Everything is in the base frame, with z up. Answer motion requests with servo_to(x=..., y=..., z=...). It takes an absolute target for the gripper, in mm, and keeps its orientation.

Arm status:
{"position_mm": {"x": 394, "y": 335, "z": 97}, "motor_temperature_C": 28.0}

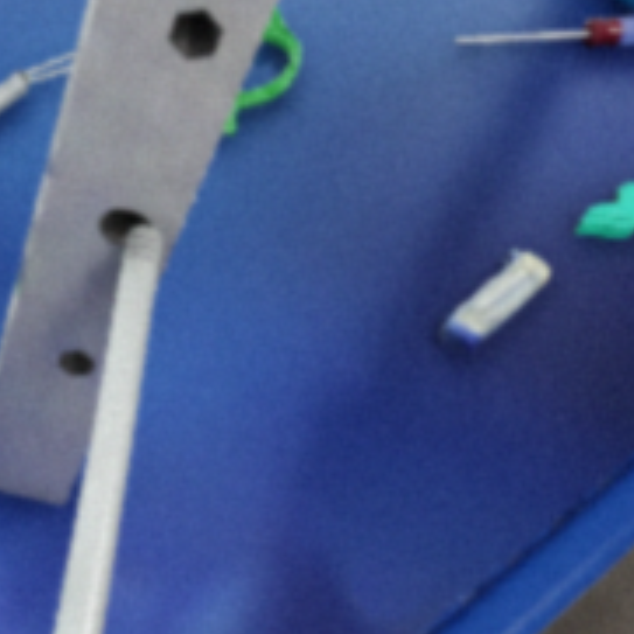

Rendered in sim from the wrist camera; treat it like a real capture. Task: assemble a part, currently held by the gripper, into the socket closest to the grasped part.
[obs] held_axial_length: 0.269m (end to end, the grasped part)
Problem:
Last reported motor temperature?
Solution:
28.0 C
